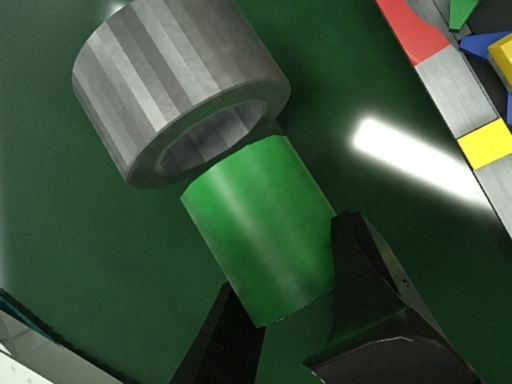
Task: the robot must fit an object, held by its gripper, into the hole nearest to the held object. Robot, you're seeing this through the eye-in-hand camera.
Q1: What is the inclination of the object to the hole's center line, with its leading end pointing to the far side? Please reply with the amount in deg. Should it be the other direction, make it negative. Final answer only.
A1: 0
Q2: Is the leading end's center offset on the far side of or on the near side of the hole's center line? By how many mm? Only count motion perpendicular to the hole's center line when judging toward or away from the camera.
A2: Near side, 5 mm
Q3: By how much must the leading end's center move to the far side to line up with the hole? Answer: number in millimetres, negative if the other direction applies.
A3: +5
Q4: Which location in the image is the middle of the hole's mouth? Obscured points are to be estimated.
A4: (212, 139)
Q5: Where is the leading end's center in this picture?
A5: (233, 169)
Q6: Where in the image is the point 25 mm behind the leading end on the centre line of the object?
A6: (267, 224)
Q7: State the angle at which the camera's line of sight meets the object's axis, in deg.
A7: 78°
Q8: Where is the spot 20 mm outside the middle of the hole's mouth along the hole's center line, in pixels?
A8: (238, 181)
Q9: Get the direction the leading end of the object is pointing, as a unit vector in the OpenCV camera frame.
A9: [-0.52, -0.84, 0.13]
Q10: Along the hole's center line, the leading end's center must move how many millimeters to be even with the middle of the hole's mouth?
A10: 16 mm
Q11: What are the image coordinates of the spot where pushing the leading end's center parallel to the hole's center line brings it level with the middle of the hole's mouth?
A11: (212, 135)
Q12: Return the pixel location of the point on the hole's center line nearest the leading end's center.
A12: (233, 172)
